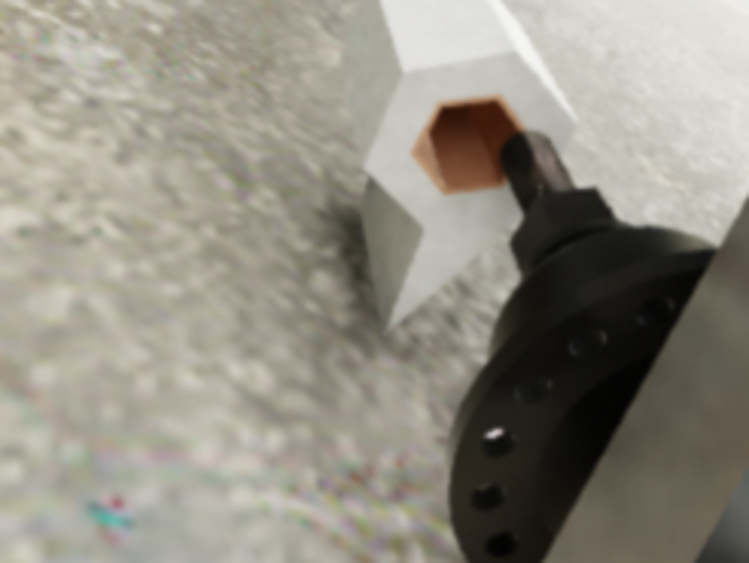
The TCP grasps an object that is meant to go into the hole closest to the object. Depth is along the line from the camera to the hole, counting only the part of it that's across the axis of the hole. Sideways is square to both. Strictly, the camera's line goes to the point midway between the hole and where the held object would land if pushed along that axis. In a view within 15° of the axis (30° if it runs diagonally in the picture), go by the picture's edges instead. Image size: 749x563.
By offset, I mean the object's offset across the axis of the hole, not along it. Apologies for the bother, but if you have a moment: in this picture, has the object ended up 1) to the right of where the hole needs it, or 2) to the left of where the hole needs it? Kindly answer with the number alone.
1
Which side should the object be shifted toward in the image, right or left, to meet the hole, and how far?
Left, 6.3 mm
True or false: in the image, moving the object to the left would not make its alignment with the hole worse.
True
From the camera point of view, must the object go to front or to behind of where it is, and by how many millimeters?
To front, 3.3 mm
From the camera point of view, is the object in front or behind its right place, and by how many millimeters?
Behind, 3.3 mm
